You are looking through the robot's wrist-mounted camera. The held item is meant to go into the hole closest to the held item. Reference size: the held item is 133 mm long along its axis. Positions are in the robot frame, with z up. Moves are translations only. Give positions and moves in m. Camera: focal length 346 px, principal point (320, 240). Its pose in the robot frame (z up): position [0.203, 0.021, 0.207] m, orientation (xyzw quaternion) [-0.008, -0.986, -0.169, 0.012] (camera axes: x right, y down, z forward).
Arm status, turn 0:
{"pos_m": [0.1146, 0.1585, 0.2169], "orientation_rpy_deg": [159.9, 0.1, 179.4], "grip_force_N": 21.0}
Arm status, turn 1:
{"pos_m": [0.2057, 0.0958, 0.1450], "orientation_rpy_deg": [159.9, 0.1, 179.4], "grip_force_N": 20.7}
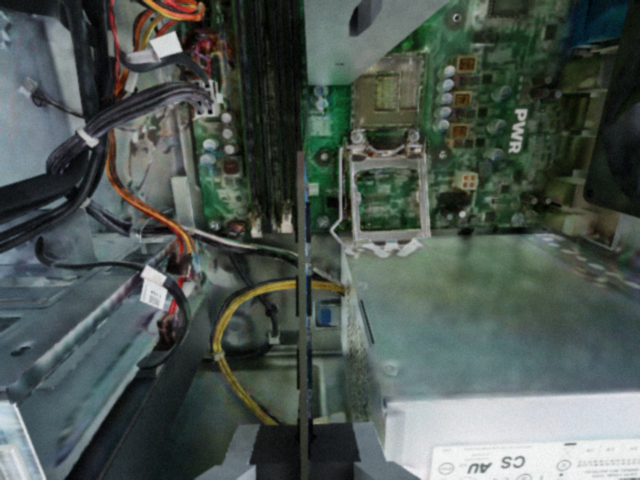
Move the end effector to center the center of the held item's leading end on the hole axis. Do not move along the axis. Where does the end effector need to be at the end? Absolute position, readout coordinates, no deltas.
[0.1932, 0.0958, 0.1441]
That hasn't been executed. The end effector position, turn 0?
[0.1146, 0.1585, 0.2169]
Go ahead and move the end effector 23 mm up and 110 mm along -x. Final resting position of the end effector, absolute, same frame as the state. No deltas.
[0.0957, 0.0958, 0.1680]
